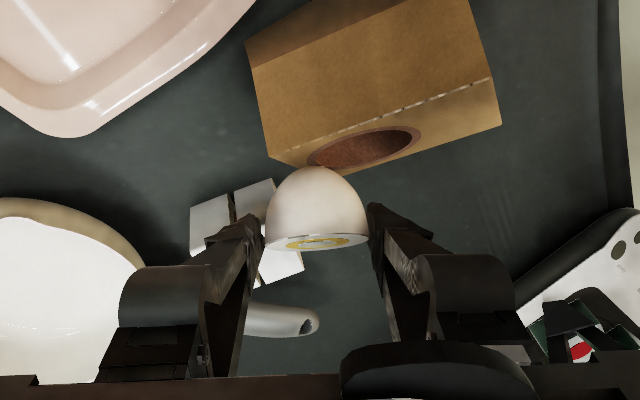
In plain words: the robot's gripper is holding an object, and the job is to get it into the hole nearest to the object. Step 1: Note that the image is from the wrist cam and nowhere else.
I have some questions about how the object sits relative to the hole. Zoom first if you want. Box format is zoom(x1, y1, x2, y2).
zoom(220, 0, 580, 360)
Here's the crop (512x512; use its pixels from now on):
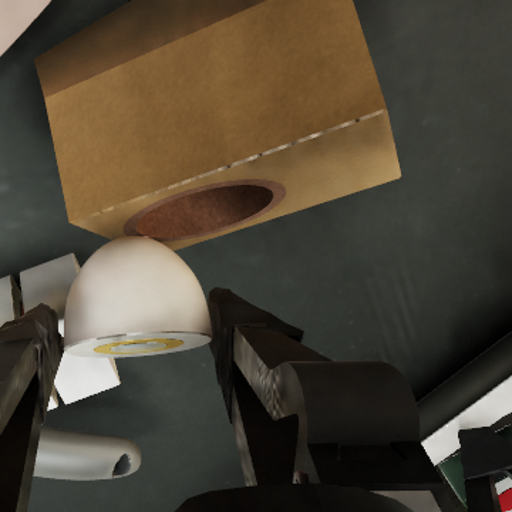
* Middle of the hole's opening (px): [204, 213]
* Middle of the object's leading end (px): [129, 238]
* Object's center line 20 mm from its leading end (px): [135, 310]
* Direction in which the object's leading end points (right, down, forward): [-0.08, -0.97, 0.23]
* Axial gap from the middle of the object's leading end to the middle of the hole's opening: 0.27 cm
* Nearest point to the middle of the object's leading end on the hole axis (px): [206, 222]
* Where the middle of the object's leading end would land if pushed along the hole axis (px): [127, 229]
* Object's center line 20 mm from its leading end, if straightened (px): [145, 309]

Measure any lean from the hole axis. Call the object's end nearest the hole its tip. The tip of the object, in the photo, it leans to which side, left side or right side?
right

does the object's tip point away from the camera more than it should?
yes

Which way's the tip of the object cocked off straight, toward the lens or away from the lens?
Away
